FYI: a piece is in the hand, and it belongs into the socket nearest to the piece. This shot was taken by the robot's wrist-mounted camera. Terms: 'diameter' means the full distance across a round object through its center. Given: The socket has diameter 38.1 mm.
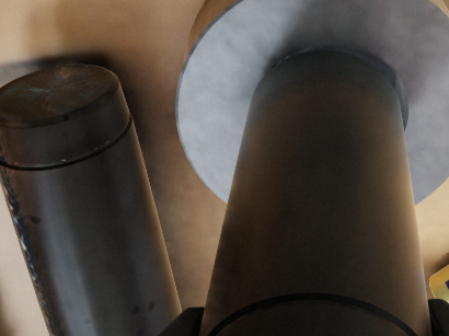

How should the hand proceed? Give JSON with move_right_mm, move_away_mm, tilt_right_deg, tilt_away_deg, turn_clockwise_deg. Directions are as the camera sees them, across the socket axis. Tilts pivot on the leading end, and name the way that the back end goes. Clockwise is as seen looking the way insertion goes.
{"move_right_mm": 1.2, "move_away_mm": 2.1, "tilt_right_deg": 5, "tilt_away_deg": 4, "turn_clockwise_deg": 0}
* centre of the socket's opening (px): [329, 116]
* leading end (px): [324, 119]
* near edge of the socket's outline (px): [320, 45]
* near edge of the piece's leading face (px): [315, 49]
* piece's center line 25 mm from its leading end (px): [322, 179]
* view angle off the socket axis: 32 degrees
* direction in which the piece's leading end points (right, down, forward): [0.02, -0.42, 0.91]
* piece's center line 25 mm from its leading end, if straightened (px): [333, 184]
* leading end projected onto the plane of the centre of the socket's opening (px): [323, 109]
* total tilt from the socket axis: 6 degrees
